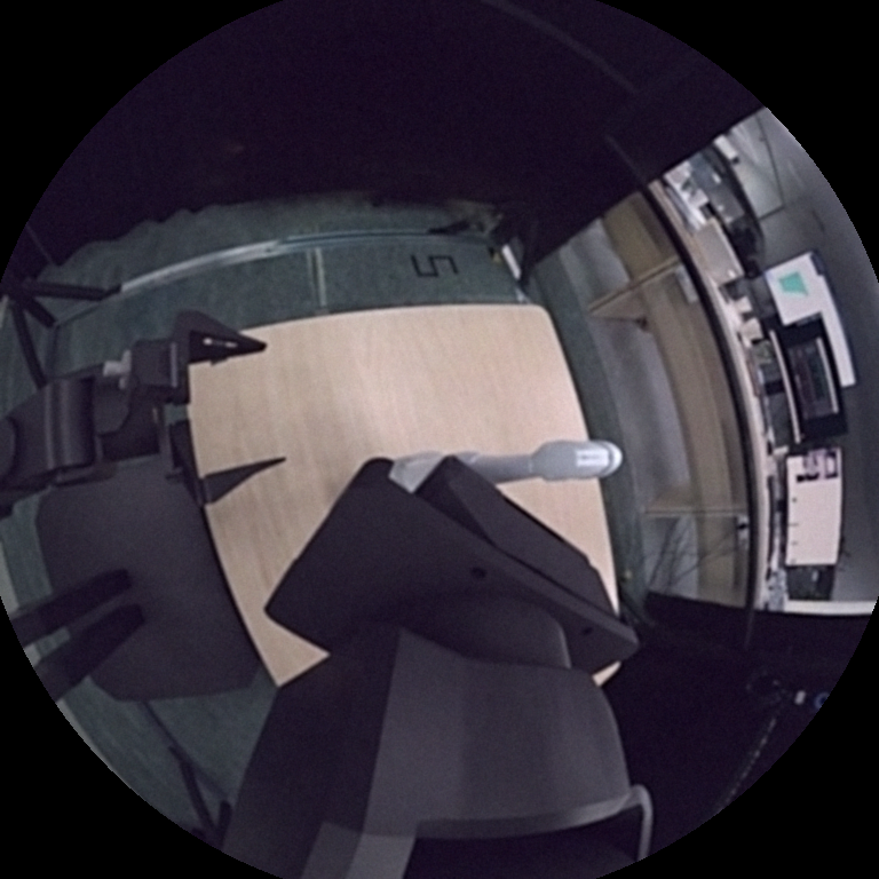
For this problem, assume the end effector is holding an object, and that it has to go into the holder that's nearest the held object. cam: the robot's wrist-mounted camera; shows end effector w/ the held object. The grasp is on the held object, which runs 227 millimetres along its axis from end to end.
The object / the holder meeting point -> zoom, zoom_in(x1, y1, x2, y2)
zoom_in(340, 400, 470, 530)
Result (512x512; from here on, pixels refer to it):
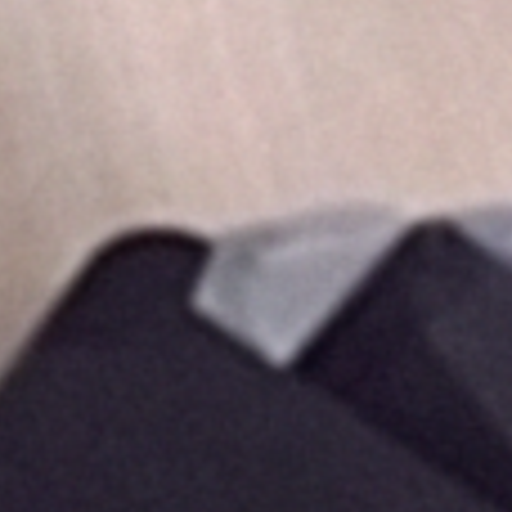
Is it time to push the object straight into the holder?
No. Tilt the object's back end 6 degrees away from the viewer, pivoting on its leading end. Move the object 0.26 cm away from the viewer. Then guide it straight in.
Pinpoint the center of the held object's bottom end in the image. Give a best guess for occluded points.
(299, 303)
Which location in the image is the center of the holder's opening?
(306, 302)
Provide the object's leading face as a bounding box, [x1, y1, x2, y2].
[247, 250, 350, 355]
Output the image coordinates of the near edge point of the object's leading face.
(248, 308)
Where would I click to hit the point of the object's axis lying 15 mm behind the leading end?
(314, 301)
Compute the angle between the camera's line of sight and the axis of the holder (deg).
19
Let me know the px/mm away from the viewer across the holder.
4.0
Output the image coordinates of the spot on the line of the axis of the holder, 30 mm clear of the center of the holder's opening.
(353, 296)
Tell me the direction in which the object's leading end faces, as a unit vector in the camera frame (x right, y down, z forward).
[-0.29, 0.13, 0.95]
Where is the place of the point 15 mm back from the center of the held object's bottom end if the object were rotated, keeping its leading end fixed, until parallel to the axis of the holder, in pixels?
(321, 300)
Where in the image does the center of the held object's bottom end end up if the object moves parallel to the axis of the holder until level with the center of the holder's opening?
(295, 303)
